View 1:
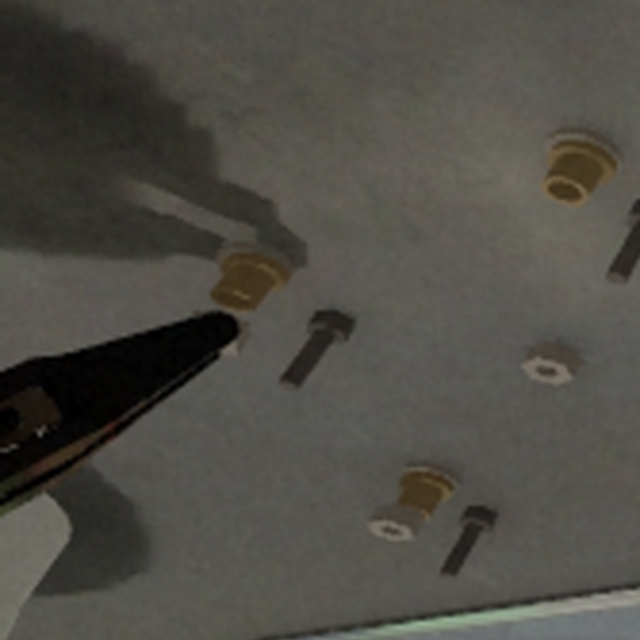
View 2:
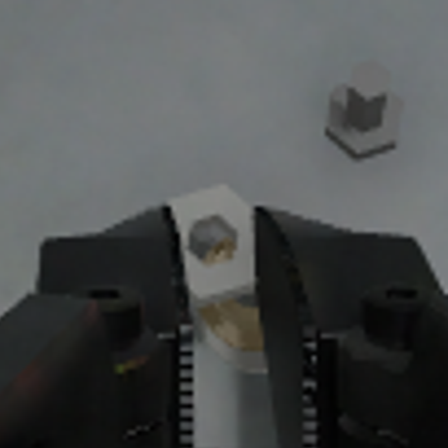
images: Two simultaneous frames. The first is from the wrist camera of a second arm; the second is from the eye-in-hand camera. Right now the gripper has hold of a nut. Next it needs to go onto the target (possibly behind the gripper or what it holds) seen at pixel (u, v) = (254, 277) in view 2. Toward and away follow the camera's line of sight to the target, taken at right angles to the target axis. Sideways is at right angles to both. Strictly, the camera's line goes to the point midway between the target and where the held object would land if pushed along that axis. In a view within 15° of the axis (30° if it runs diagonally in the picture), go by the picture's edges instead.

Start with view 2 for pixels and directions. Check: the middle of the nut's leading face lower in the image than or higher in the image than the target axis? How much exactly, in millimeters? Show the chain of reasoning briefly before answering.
Leading end at (210, 251), target at (254, 277)
Gap along the axis ≈ 7.7 mm
Pushed straight on, it lands at (212, 264)
Its miss has a component of 13.2 px up in the image
Scale that way ≈ 8.77 px/mm
Offset = 13.2 / 8.77 = 1.5 mm
Answer: 1.5 mm higher
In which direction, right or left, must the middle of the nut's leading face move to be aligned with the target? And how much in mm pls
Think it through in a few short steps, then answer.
Leading end at (210, 251), target at (254, 277)
Gap along the axis ≈ 7.7 mm
Pushed straight on, it lands at (212, 264)
Its miss has a component of 41.6 px left
Scale that way ≈ 8.77 px/mm
Offset = 41.6 / 8.77 = 4.7 mm
Answer: 4.7 mm right
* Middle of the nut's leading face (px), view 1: (223, 323)
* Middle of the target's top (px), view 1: (233, 300)
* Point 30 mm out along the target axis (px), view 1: (141, 415)
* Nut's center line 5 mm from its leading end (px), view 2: (212, 240)
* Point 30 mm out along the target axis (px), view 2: (252, 219)
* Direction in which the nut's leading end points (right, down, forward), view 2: [0.03, 0.42, 0.91]
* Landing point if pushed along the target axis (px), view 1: (245, 294)
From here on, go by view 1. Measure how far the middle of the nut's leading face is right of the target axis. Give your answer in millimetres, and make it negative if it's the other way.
1.4
